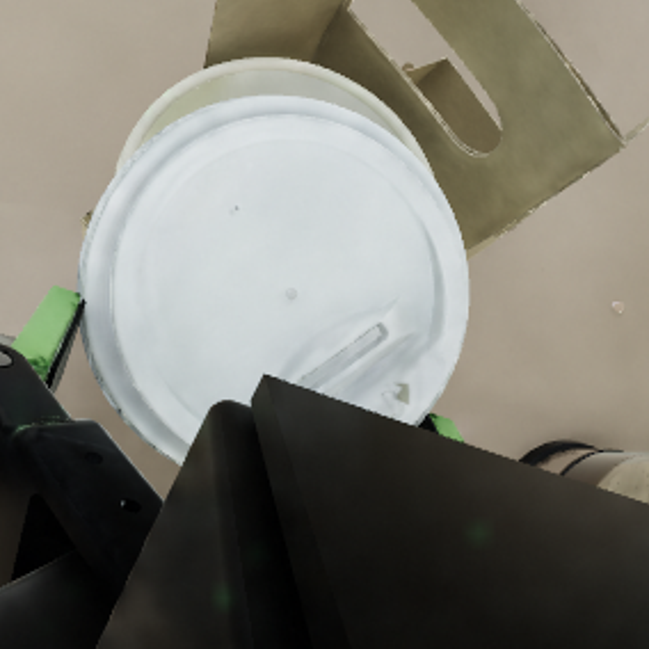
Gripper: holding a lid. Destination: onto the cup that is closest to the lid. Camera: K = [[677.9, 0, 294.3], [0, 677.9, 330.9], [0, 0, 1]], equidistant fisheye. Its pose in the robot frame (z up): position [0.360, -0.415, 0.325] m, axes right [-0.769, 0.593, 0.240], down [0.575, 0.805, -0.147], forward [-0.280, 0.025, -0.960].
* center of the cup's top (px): (289, 207)
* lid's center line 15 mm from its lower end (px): (296, 293)
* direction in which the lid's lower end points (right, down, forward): [-0.23, -0.06, 0.97]
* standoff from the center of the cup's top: 10 mm
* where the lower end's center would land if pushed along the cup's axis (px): (271, 301)

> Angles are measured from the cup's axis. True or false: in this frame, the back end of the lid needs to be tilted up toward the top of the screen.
True

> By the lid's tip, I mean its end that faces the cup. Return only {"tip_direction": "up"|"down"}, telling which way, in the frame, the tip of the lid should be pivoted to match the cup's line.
{"tip_direction": "down"}

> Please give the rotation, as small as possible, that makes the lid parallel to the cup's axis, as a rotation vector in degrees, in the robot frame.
[9, -8, 0]

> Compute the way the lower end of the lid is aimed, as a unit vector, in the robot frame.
[-0.13, -0.16, -0.98]

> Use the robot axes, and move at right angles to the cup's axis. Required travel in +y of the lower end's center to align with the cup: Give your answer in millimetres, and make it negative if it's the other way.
-17

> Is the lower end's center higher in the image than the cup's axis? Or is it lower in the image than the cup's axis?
lower

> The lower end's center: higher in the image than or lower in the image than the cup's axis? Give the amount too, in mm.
lower, 25 mm

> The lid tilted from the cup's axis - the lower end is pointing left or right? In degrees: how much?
right, 0.3°
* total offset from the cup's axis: 25 mm
